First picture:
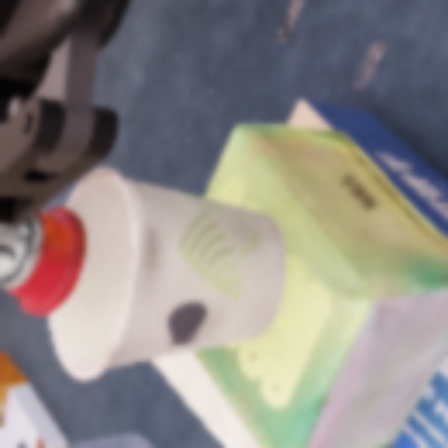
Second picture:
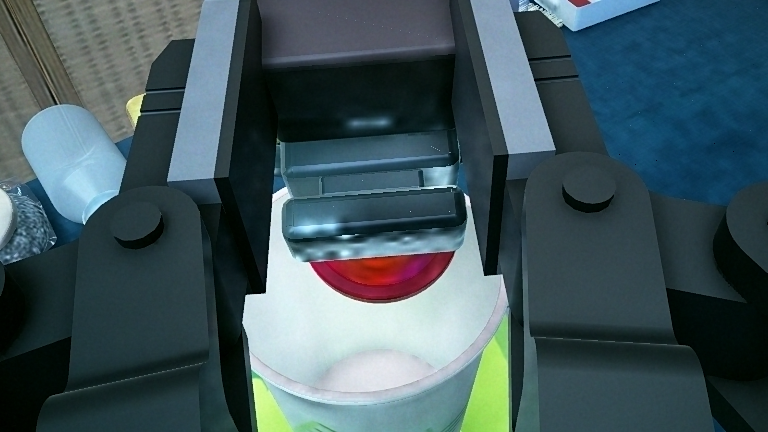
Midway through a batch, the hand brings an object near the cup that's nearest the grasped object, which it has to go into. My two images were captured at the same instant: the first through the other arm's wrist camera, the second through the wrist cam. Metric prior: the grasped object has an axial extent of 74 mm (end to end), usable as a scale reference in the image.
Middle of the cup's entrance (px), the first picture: (88, 273)
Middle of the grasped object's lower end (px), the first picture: (55, 262)
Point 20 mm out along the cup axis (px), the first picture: (44, 275)
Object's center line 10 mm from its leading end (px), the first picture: (38, 256)
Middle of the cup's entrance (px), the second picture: (362, 268)
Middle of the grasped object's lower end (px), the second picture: (380, 230)
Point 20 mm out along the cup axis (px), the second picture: (354, 215)
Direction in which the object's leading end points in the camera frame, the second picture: [0.04, 0.38, 0.92]
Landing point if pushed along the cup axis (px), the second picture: (384, 265)
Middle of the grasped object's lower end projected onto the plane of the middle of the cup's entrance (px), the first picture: (84, 262)
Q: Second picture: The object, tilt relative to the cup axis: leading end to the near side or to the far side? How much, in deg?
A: 19 degrees to the far side
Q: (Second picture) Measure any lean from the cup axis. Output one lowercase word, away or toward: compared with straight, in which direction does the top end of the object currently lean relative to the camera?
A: toward
